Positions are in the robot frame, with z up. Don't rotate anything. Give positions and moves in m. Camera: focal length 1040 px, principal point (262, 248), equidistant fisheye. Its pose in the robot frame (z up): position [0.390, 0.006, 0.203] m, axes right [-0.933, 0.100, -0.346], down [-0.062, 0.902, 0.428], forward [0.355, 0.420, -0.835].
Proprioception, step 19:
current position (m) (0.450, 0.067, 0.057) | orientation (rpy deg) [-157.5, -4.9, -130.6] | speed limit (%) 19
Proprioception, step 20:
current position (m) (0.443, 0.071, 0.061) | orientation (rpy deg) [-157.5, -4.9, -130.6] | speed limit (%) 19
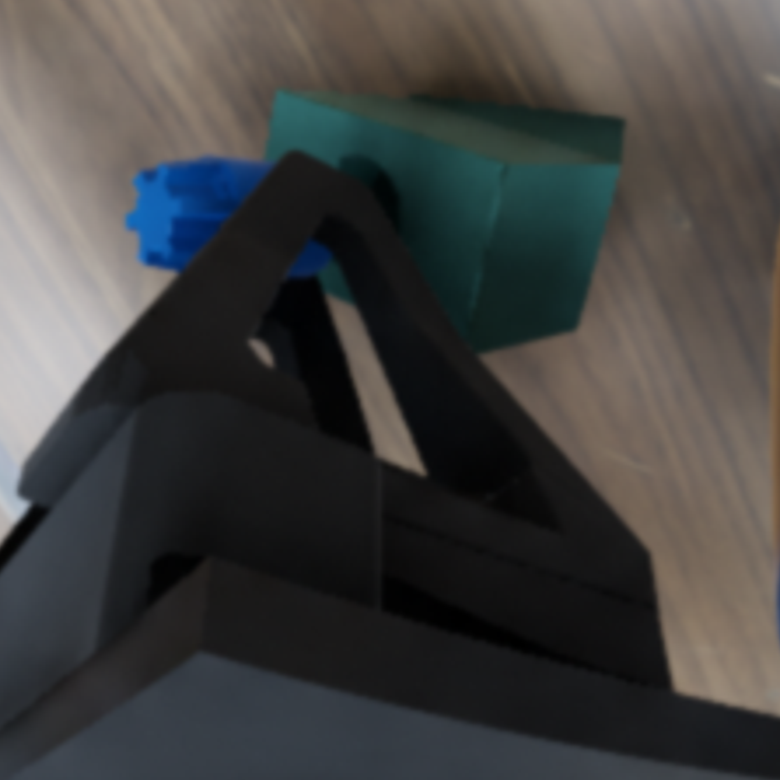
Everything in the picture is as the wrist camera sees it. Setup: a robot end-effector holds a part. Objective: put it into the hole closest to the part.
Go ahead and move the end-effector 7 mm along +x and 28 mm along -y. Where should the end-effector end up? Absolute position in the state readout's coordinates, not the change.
(0.450, 0.043, 0.061)

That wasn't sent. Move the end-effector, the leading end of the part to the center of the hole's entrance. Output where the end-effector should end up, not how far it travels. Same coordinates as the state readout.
(0.438, 0.074, 0.050)
